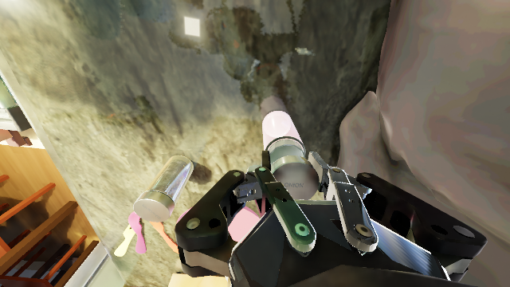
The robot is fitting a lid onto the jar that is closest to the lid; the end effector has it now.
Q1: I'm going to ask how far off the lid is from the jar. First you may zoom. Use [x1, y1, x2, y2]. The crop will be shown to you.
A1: [240, 130, 340, 230]
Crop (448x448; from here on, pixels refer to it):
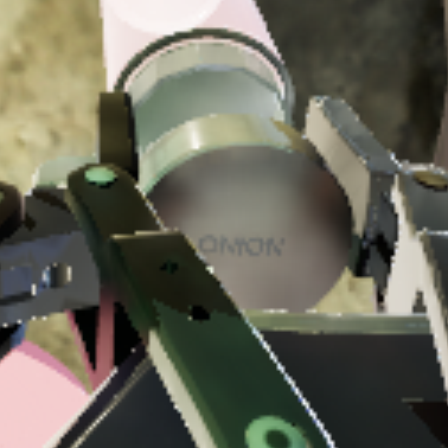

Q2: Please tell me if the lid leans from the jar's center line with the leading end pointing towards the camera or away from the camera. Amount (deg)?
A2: Away, 9°

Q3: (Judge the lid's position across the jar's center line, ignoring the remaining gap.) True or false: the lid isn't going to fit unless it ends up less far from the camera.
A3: True

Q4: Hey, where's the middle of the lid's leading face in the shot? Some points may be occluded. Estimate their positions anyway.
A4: (227, 208)

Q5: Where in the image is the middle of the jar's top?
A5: (207, 135)

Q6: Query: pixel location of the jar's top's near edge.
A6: (189, 66)

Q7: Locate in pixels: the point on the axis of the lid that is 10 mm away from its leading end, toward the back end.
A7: (237, 236)

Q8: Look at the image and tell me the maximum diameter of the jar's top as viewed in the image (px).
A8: 168 px

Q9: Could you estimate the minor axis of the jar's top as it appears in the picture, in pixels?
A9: 133 px

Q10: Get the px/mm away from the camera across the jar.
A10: 3.6

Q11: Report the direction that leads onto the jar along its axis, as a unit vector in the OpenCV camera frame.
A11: [0.01, -0.50, 0.86]

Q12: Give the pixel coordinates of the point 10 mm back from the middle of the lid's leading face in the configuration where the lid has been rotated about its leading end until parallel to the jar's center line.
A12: (236, 243)

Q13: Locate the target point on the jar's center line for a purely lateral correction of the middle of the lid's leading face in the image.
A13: (222, 189)

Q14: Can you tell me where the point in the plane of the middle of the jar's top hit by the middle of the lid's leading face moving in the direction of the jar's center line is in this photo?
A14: (212, 152)
